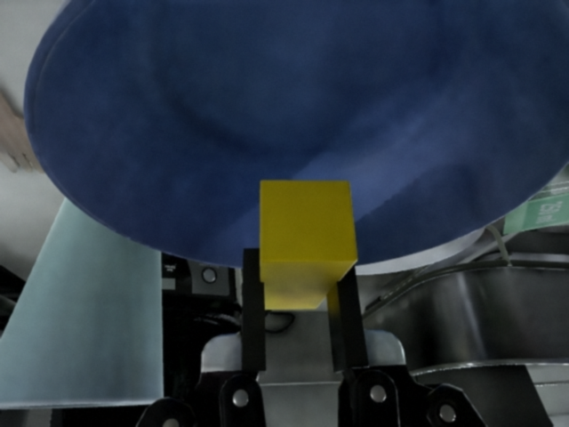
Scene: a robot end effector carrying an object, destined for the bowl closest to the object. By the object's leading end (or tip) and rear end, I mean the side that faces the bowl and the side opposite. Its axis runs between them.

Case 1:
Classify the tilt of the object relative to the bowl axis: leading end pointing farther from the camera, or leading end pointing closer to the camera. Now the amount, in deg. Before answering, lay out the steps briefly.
Leading end at (294, 229)
20 mm back along its center line: (295, 280)
If it were straight, that would be at (296, 279)
The difference has a component of 1.2 px farther from the camera
At about 0.83 px/mm, that's 1.2 / 0.83 = 1.4 mm
Its rear end leans asin(1.4 / 20) = 4° that way, so its leading end points closer to the camera
Answer: 4° closer
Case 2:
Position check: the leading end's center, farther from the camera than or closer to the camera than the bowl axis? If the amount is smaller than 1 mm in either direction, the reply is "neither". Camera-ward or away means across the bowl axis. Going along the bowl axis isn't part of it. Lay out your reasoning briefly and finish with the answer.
Leading end at (294, 229), bowl at (306, 190)
Gap along the axis ≈ 7.1 mm
Pushed straight in, it lands at (293, 213)
Its miss has a component of 21.1 px farther from the camera
Scale that way ≈ 1.3 px/mm
Offset = 21.1 / 1.3 = 16.2 mm
Answer: Farther
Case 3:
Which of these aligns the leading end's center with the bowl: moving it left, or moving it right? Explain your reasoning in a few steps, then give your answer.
Leading end at (294, 229), bowl at (306, 190)
Gap along the axis ≈ 7.1 mm
Pushed straight in, it lands at (293, 213)
Its miss has a component of 14.4 px left
Scale that way ≈ 2.67 px/mm
Offset = 14.4 / 2.67 = 5.4 mm
Answer: Right
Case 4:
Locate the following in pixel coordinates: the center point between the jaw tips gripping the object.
(295, 258)
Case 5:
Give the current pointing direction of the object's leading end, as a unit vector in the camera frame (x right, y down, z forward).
[-0.02, -0.92, 0.39]
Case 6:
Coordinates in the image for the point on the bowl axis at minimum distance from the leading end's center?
(307, 208)
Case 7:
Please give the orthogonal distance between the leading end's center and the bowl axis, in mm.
17.1
